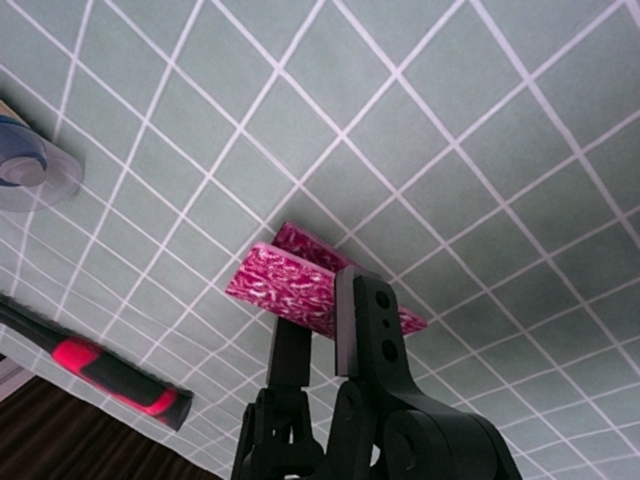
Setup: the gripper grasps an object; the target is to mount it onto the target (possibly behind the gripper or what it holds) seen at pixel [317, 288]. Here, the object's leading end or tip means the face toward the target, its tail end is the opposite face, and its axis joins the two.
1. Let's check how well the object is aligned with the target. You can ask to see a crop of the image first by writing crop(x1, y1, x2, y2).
crop(170, 90, 480, 400)
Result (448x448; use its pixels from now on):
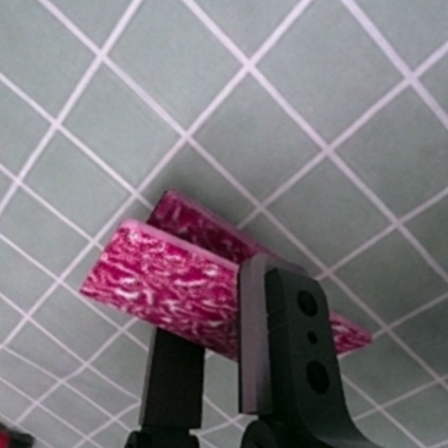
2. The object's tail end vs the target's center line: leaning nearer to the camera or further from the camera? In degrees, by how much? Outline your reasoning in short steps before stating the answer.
Leading end at (218, 308)
10 mm back along its center line: (212, 335)
If it were straight, that would be at (214, 328)
The difference has a component of 9.1 px further from the camera
At about 2.28 px/mm, that's 9.1 / 2.28 = 4.0 mm
Its tail end leans asin(4.0 / 10) = 24° that way, so its leading end points nearer to the camera
So: further, 24 degrees
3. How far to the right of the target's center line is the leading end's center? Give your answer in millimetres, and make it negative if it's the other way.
3.8
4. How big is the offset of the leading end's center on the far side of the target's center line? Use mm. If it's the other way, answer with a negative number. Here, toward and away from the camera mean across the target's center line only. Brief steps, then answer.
Leading end at (218, 308), target at (213, 287)
Gap along the axis ≈ 38.2 mm
Pushed straight on, it lands at (229, 252)
Its miss has a component of 37.0 px nearer to the camera
Scale that way ≈ 1.76 px/mm
Offset = 37.0 / 1.76 = 21.0 mm
So: -21.0
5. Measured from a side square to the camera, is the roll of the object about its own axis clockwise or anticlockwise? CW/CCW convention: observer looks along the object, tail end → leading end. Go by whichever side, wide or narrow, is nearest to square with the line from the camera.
clockwise
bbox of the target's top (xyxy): [116, 212, 320, 356]
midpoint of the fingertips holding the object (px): (218, 307)
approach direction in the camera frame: [0.14, -0.41, 0.90]
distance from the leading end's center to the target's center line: 21.4 mm
